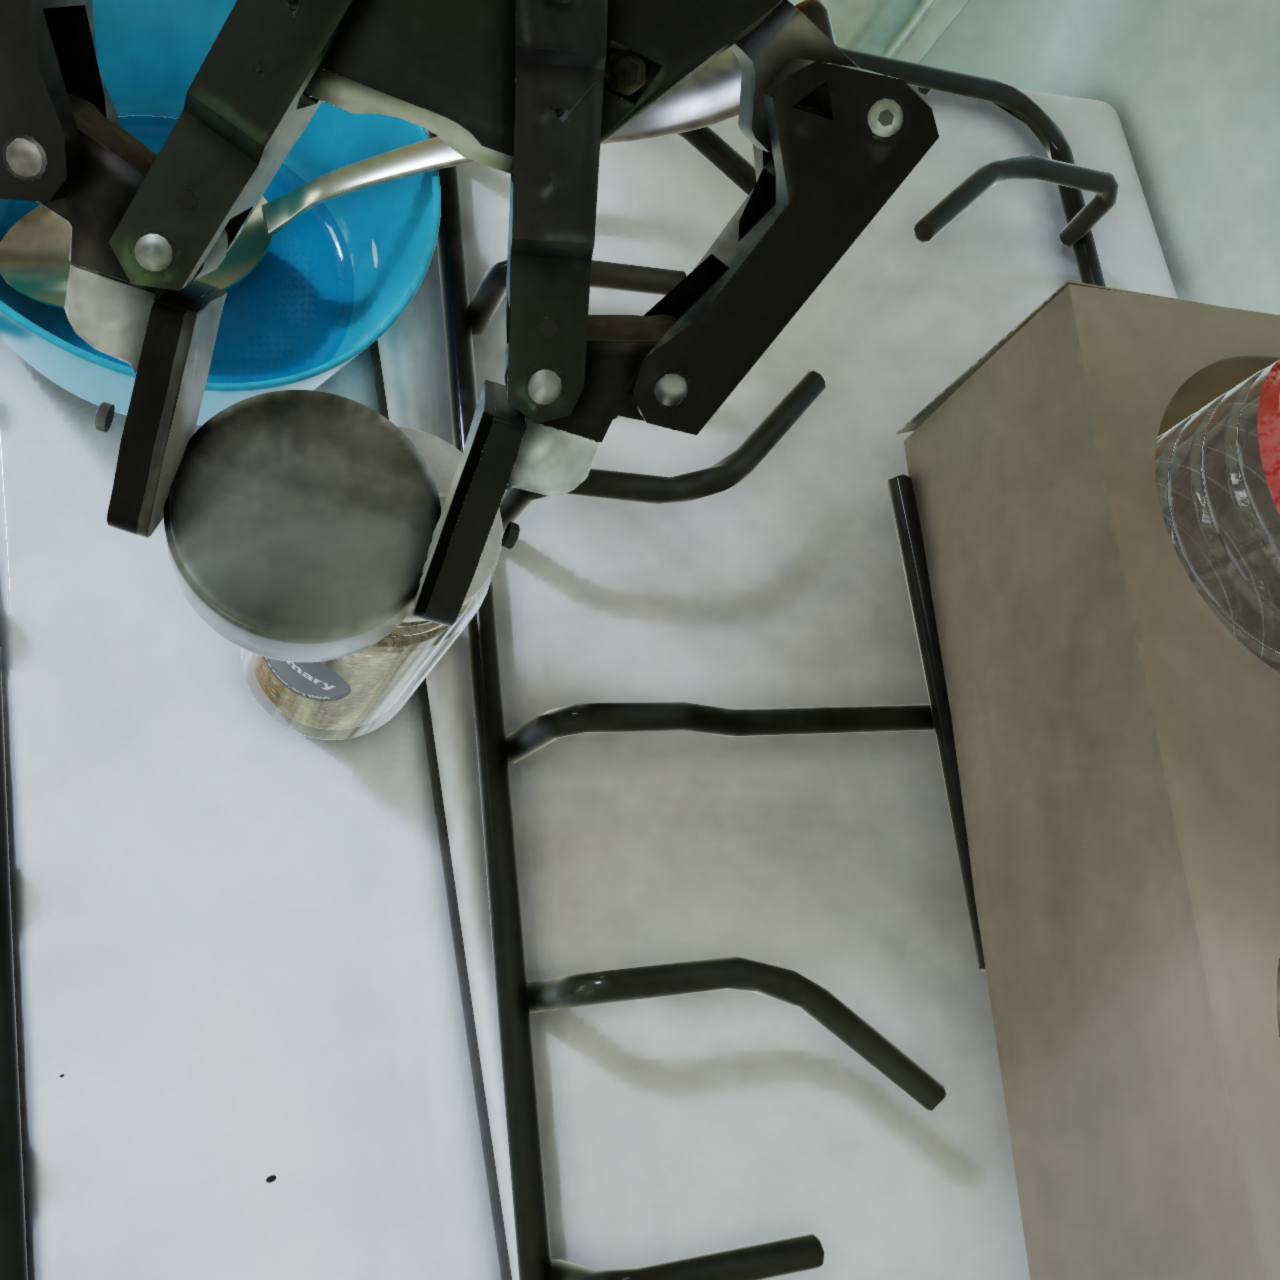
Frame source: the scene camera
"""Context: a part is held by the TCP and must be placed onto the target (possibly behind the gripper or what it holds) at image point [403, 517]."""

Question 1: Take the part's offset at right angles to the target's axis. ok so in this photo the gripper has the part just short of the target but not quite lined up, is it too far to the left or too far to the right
too far to the left

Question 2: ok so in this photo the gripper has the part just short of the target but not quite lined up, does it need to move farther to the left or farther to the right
farther to the right

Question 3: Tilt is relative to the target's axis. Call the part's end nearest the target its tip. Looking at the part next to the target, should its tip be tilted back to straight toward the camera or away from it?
Its tip should be tilted back toward the camera.

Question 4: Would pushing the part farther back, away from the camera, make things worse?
No

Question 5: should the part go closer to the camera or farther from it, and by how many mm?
farther from the camera, 14.7 mm

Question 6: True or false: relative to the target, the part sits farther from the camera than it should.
False

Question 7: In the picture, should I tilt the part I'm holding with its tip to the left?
Yes
